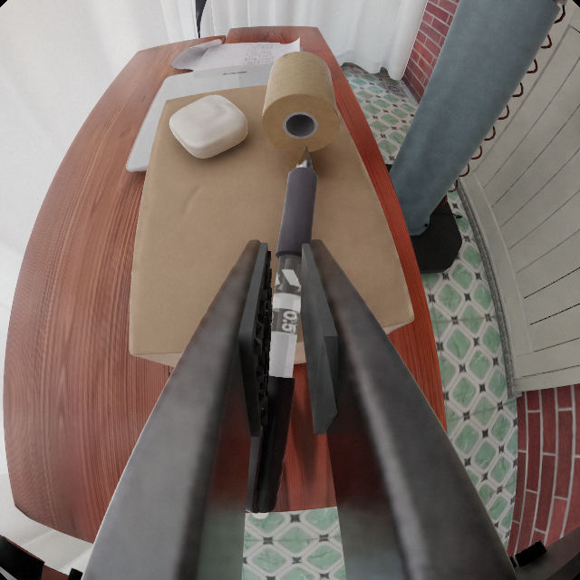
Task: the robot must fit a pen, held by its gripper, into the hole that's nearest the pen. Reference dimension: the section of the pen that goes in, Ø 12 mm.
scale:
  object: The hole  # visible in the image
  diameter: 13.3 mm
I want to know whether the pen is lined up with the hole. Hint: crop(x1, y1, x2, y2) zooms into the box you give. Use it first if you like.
crop(220, 80, 370, 230)
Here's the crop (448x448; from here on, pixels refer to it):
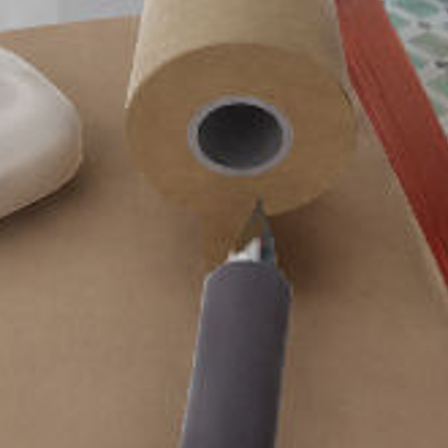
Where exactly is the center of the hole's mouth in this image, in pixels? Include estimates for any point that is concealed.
(240, 137)
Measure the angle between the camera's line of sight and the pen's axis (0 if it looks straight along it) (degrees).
47°
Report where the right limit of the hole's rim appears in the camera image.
(283, 137)
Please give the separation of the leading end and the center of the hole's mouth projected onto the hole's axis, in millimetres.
14 mm
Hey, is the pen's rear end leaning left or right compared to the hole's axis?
Left
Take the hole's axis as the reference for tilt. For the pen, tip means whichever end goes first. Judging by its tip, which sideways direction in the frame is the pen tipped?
Right
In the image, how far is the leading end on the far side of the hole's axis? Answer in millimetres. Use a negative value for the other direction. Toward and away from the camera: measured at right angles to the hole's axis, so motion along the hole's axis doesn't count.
2
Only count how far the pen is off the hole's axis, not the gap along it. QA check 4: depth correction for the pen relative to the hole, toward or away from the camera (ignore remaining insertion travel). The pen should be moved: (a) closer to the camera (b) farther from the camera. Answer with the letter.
a
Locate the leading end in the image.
(260, 200)
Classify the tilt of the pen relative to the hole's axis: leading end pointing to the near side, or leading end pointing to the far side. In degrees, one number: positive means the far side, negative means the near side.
-6
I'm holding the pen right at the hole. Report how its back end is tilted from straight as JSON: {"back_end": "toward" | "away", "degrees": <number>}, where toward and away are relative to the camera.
{"back_end": "away", "degrees": 6}
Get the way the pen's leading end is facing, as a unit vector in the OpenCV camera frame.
[0.12, -0.96, 0.24]
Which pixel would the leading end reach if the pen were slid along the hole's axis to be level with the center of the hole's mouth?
(259, 146)
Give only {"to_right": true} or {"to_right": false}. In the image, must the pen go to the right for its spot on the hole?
{"to_right": false}
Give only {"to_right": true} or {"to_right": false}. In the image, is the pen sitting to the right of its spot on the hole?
{"to_right": true}
